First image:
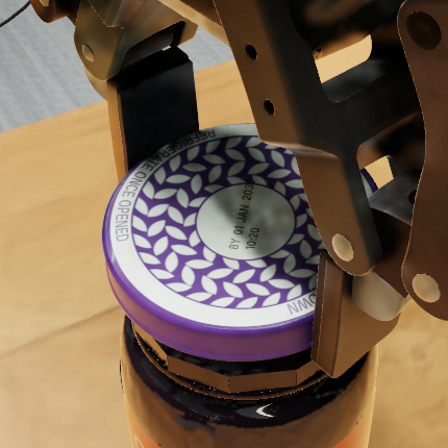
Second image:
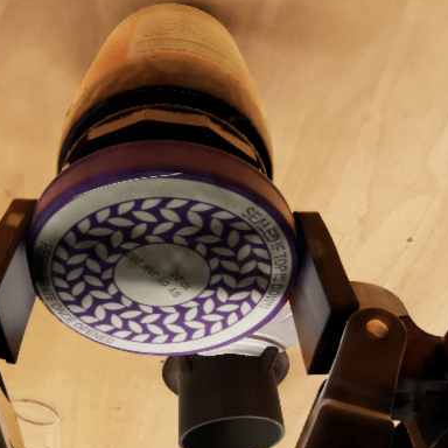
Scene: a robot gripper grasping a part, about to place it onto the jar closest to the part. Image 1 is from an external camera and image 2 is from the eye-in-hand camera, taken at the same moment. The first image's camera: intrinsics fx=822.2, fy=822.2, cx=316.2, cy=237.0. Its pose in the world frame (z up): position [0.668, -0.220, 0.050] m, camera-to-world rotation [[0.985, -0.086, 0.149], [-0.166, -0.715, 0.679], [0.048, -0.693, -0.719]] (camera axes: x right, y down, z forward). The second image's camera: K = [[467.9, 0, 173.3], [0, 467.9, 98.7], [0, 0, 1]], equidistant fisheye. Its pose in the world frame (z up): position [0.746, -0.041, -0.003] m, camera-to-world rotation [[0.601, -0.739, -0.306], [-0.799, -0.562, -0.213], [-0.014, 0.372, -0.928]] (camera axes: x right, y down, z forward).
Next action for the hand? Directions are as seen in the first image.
Tilt the part's tail end 2.3° right and 2.8° to the far side, pivoting on its leading end. Move the part 1 mm to the far side. Then guide it straight on.
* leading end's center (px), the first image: [247, 243]
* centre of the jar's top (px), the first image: [249, 277]
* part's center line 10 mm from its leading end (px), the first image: [245, 215]
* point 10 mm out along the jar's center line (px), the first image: [249, 250]
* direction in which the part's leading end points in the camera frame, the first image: [-0.01, 0.66, 0.75]
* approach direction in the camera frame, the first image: [-0.05, 0.69, 0.72]
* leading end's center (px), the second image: [162, 253]
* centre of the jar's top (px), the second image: [162, 219]
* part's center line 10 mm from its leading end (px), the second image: [161, 282]
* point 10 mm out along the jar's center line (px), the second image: [161, 242]
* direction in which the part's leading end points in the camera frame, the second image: [0.01, -0.43, 0.90]
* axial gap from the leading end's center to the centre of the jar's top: 13 mm
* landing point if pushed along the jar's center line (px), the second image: [164, 221]
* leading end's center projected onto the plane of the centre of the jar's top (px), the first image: [248, 280]
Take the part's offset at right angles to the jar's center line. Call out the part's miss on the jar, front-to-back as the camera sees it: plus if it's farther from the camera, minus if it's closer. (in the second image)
+1 mm
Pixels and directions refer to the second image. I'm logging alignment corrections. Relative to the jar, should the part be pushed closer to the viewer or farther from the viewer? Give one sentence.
It should be pushed closer to the viewer.
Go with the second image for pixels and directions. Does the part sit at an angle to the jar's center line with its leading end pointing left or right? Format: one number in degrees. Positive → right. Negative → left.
-0.6
